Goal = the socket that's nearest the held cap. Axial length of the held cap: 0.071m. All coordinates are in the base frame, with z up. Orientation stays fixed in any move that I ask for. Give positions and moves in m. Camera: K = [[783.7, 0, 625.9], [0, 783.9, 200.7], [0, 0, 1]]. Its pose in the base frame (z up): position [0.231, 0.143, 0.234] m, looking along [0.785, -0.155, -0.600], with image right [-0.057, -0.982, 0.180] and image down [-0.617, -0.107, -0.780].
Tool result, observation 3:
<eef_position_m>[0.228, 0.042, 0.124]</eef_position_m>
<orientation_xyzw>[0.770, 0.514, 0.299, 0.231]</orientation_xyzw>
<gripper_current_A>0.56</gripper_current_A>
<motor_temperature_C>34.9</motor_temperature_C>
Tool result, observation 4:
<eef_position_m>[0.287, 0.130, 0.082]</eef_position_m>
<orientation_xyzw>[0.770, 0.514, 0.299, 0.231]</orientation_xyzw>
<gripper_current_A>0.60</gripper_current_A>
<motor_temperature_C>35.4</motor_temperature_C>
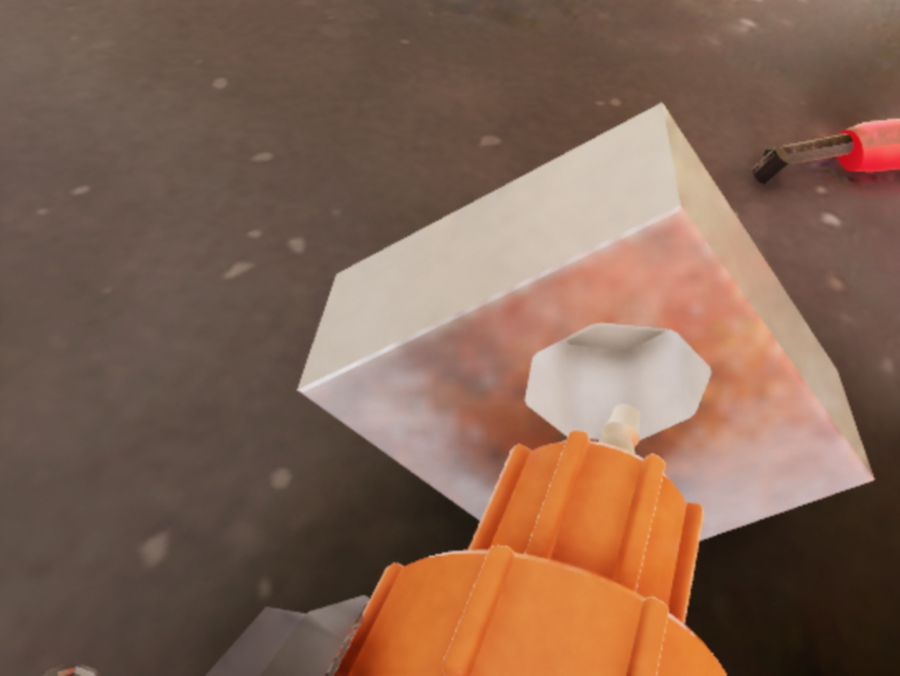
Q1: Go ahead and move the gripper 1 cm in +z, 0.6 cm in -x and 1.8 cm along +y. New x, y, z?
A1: [0.281, 0.148, 0.092]

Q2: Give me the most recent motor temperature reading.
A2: 35.4 C

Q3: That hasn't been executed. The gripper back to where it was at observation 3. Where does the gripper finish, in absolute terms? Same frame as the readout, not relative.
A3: [0.228, 0.042, 0.124]
